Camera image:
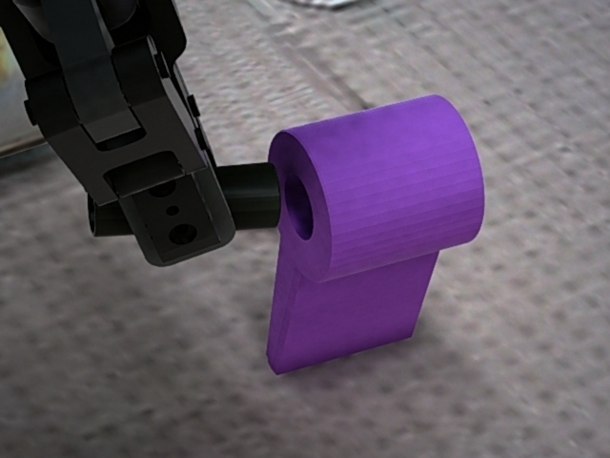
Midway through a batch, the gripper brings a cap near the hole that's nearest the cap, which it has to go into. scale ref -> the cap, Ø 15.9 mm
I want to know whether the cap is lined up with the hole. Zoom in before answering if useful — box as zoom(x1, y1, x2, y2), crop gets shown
zoom(30, 20, 380, 370)
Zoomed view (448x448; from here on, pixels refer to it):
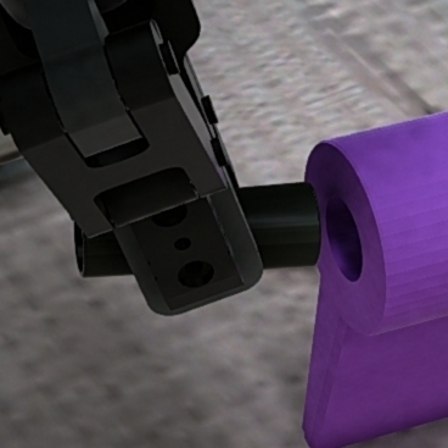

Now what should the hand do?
Swing the cap's rear end 9° toward the bottom of the picture and 7° nearer to the camera, pivoting on its leading end. Move the cap 4.1 mm toward the bottom of the picture. Then guide it straight in.

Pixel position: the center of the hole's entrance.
(343, 238)

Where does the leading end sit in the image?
(312, 224)

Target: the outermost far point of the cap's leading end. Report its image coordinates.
(303, 227)

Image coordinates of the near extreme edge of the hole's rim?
(359, 235)

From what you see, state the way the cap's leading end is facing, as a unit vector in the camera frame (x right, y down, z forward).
[0.97, -0.08, 0.23]

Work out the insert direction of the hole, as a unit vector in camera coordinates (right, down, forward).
[0.91, -0.23, 0.35]

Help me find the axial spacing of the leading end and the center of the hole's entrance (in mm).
5.6 mm

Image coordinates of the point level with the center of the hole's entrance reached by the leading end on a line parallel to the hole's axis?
(339, 217)
